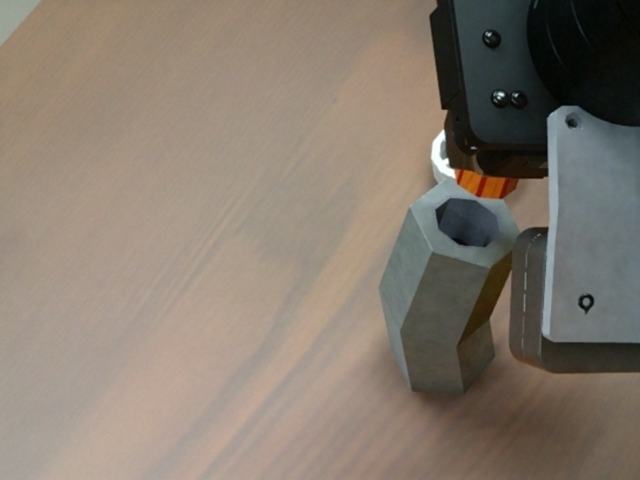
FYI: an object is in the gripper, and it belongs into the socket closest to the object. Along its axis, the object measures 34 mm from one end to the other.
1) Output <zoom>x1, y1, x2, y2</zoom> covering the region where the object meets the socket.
<zoom>390, 130, 530, 270</zoom>
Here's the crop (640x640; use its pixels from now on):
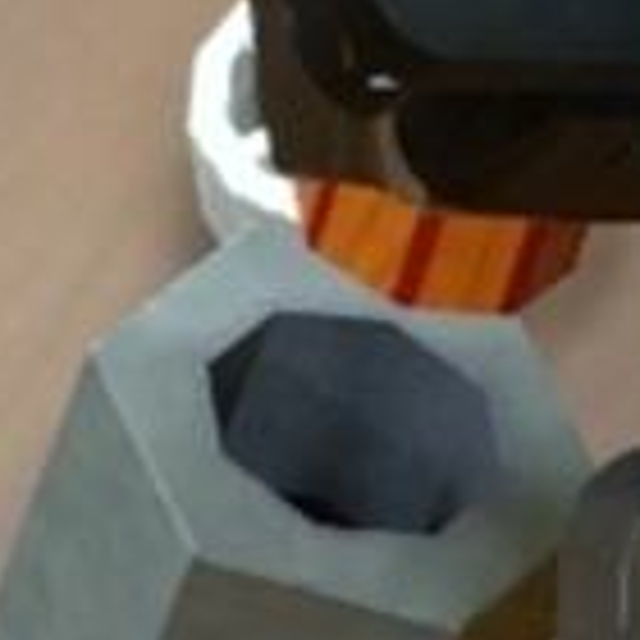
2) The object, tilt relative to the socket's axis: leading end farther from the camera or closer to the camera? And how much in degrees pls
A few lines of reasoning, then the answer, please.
If it were straight, the object would be seen about 48° from end-on
It's seen about 54° from end-on
Its rear end leans 54 - 48 = 6° farther from the camera, so its leading end points closer to the camera
=> 6 degrees closer
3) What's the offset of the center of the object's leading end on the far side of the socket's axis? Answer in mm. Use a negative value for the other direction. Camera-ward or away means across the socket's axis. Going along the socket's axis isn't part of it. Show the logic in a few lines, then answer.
Leading end at [428, 225], socket at [354, 421]
Gap along the axis ≈ 19.9 mm
Pushed straight in, it lands at [354, 403]
Its miss has a component of 17.0 px farther from the camera
Scale that way ≈ 8.99 px/mm
Offset = 17.0 / 8.99 = 1.9 mm
=> 1.9
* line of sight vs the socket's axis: 47 degrees
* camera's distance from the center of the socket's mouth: 83.3 cm
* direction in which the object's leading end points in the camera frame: [-0.22, 0.75, 0.63]
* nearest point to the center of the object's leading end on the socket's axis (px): [428, 243]
